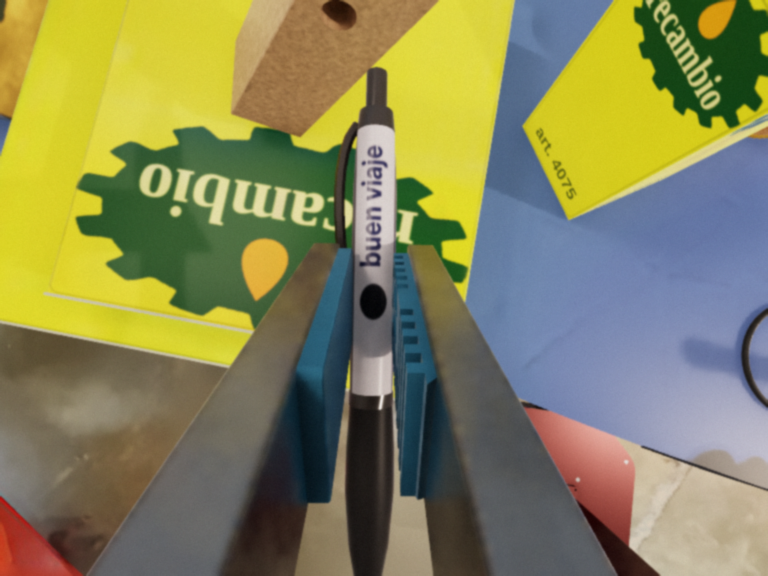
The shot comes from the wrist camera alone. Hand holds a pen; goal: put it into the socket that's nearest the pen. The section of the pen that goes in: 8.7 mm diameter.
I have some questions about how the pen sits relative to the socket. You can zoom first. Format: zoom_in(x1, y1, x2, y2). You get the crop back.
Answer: zoom_in(260, 0, 510, 250)
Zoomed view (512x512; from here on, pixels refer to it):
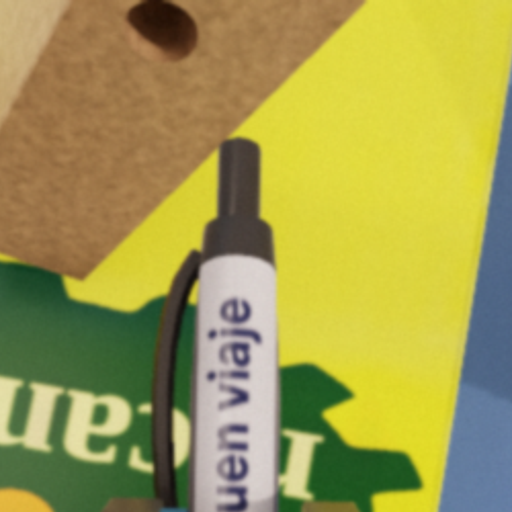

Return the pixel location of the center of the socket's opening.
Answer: (160, 32)

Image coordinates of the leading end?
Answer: (239, 151)

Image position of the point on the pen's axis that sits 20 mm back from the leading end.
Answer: (236, 315)

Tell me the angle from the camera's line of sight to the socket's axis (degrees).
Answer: 48

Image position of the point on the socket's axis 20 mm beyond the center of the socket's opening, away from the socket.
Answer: (155, 182)

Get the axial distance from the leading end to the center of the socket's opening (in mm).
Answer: 17.5

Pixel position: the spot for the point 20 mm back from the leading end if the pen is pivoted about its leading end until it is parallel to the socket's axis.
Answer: (235, 311)

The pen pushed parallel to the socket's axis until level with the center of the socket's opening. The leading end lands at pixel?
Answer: (243, 16)

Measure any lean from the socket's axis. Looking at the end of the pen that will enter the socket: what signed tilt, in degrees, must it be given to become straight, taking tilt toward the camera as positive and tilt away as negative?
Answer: -3°

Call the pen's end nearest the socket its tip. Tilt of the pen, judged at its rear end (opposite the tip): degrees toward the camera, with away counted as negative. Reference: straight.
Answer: -3°

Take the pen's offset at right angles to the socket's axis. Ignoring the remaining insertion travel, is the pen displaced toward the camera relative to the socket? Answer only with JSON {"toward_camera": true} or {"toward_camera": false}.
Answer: {"toward_camera": true}

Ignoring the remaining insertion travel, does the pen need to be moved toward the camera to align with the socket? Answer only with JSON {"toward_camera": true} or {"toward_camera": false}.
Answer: {"toward_camera": false}

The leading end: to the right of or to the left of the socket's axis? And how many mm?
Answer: 10.1 mm right

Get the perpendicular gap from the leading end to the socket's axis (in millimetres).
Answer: 10.8

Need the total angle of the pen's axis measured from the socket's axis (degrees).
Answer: 3
